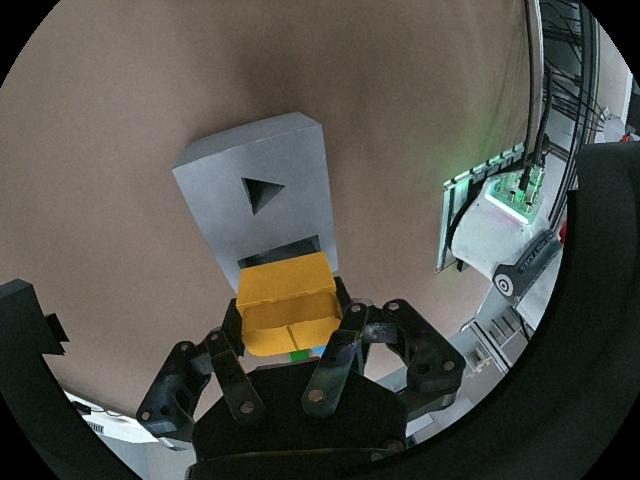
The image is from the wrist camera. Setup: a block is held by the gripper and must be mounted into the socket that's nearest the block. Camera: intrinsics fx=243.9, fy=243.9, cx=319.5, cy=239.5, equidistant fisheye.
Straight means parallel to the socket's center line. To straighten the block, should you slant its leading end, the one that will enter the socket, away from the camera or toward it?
toward
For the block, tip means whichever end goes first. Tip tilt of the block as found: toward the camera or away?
As found, the tip is tilted 9° away from the camera.
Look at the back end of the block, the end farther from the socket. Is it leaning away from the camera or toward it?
Toward it
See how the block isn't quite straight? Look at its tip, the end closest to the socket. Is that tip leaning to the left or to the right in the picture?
Right
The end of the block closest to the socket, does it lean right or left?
It leans right.
